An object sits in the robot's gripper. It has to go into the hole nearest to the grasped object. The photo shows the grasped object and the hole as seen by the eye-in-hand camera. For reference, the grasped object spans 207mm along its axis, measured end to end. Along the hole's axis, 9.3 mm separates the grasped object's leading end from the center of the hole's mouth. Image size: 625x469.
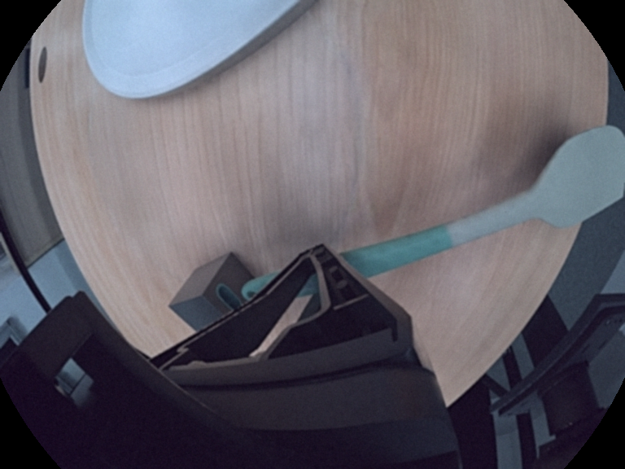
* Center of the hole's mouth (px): (229, 298)
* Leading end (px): (245, 295)
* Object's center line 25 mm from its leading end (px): (279, 286)
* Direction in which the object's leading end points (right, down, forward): [-0.83, 0.32, 0.45]
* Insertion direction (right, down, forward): [-0.83, 0.35, 0.44]
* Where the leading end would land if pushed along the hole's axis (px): (234, 298)
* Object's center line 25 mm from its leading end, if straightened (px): (279, 285)
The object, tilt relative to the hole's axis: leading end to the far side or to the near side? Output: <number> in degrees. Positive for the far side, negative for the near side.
1
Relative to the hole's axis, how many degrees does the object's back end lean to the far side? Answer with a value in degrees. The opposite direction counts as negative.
-1
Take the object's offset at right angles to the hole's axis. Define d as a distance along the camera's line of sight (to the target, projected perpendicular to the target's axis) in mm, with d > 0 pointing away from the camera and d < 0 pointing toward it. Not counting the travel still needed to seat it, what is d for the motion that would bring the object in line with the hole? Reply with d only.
-4
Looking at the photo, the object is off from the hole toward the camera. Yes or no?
No
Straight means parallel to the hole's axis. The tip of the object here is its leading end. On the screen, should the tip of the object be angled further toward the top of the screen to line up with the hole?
No
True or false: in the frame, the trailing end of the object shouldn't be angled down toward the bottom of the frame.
True
